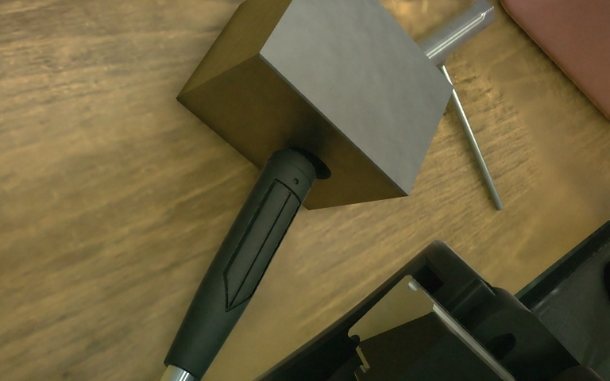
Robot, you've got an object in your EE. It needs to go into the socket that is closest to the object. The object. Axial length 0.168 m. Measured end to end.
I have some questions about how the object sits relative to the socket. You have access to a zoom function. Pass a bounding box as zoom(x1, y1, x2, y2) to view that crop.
zoom(150, 60, 410, 320)
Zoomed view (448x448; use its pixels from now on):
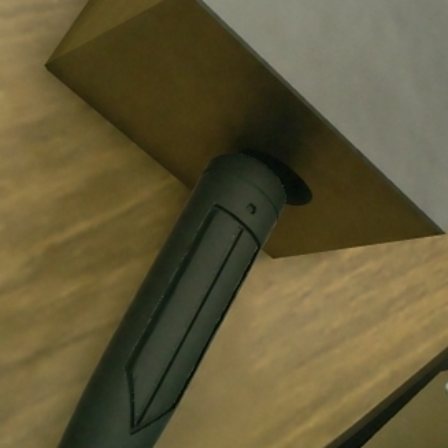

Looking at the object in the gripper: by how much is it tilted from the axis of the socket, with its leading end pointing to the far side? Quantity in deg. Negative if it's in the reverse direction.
6

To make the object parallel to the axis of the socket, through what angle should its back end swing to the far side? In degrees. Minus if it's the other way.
6

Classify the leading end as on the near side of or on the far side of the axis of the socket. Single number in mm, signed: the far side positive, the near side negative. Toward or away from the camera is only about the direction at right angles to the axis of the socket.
-0.2
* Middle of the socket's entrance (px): (272, 177)
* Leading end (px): (251, 176)
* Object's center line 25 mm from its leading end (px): (200, 269)
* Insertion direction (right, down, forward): [0.41, -0.80, 0.43]
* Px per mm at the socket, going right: 4.8
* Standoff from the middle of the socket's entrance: 2.0 mm
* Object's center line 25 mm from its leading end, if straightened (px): (198, 274)
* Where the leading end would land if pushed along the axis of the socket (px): (255, 168)
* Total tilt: 6 degrees
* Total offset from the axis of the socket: 4.1 mm
